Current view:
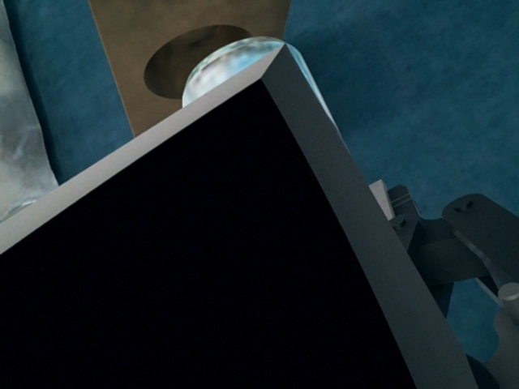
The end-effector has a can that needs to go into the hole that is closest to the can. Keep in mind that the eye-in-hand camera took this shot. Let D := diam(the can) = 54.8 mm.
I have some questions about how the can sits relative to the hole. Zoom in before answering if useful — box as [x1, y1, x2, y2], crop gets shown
[100, 0, 400, 300]
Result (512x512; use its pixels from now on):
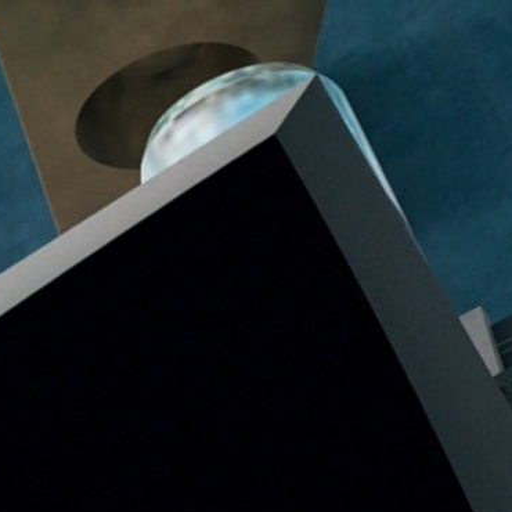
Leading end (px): (235, 125)
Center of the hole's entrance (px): (173, 111)
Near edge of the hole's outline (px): (147, 55)
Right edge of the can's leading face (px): (325, 86)
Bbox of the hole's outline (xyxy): [75, 42, 266, 169]
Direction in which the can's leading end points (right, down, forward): [-0.38, -0.89, 0.26]
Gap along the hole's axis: 20.0 mm
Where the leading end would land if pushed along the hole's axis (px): (208, 60)
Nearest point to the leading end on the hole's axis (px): (197, 172)

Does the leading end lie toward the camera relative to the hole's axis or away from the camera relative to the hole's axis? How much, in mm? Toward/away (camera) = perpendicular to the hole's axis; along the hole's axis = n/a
Toward, 15.8 mm

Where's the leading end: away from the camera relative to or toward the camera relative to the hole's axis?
Toward

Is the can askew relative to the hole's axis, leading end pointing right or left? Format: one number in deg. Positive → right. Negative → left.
-1
